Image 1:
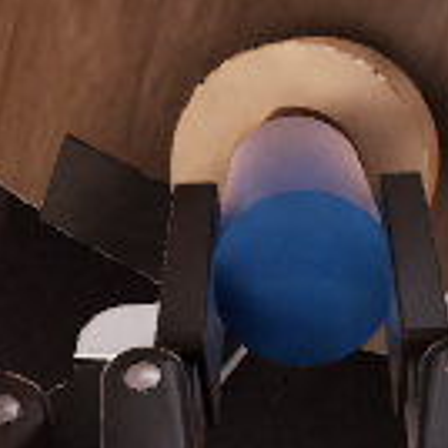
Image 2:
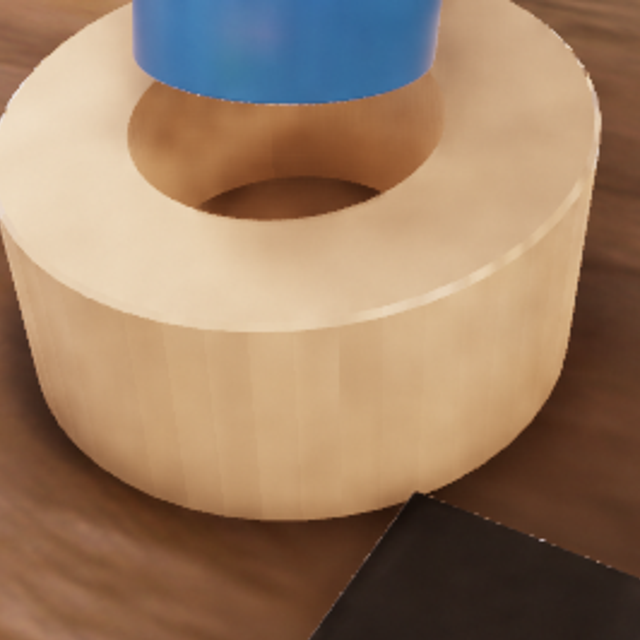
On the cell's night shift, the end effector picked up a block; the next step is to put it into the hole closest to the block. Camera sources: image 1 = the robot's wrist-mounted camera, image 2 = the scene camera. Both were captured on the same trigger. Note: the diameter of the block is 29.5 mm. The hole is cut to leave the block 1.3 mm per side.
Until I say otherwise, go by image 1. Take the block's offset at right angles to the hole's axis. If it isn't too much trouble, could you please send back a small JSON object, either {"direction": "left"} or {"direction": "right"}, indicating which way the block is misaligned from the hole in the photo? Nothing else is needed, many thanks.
{"direction": "right"}
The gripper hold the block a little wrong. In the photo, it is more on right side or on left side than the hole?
Right side
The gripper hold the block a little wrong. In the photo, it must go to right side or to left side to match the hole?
Left side
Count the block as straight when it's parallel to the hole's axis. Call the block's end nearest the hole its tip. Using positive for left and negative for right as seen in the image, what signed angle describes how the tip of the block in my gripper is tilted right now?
15°
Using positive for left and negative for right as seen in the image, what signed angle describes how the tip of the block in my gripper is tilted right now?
15°
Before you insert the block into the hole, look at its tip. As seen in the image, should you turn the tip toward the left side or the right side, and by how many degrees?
The right side, 15 degrees
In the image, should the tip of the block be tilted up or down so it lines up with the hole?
down
